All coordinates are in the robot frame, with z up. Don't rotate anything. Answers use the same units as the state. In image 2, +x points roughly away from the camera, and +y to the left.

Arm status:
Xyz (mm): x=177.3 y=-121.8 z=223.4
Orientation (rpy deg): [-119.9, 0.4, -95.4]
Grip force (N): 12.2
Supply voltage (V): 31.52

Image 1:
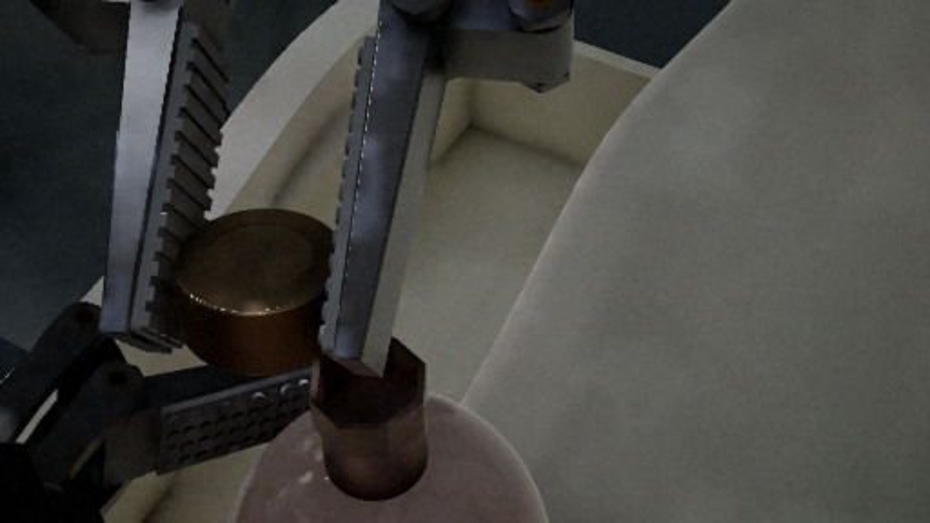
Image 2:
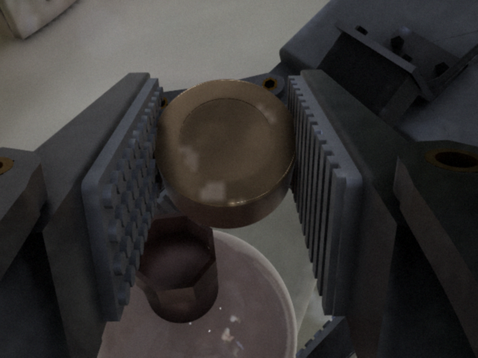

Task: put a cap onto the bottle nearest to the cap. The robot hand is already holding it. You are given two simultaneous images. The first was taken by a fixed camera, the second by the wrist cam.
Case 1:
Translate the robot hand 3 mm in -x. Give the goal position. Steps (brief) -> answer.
Now at x=177.3 y=-121.8 z=223.4
Move by x=-3.0 y=0.0 z=0.0
x: 177.3 - 3.0 = 174.3
y: -121.8 + 0.0 = -121.8
z: 223.4 + 0.0 = 223.4
=> x=174.3 y=-121.8 z=223.4

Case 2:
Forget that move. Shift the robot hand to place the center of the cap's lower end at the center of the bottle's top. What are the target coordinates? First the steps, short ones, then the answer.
Now at x=177.3 y=-121.8 z=223.4
Move by x=-5.9 y=15.8 z=-25.4
x: 177.3 - 5.9 = 171.4
y: -121.8 + 15.8 = -106.0
z: 223.4 - 25.4 = 198.0
=> x=171.4 y=-106.0 z=198.0

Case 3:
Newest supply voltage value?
31.52 V
